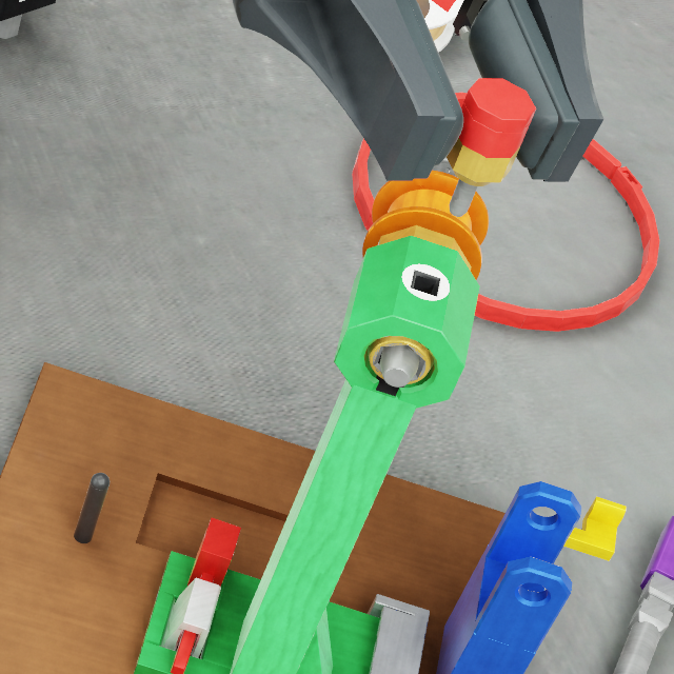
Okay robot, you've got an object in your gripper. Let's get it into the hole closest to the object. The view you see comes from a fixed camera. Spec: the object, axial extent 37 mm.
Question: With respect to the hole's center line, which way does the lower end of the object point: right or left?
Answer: right
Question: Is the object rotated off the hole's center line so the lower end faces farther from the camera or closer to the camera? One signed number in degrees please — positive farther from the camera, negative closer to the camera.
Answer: -4
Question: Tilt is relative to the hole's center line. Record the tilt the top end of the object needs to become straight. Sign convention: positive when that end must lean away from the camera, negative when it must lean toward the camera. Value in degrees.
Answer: -4°
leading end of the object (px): (456, 213)
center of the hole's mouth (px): (425, 282)
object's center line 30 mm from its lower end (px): (493, 120)
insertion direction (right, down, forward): [-0.28, 0.66, 0.70]
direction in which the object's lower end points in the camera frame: [-0.27, 0.71, 0.65]
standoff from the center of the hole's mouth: 24.9 mm
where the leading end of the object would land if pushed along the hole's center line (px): (425, 280)
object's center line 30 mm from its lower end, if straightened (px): (495, 126)
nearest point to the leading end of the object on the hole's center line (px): (456, 215)
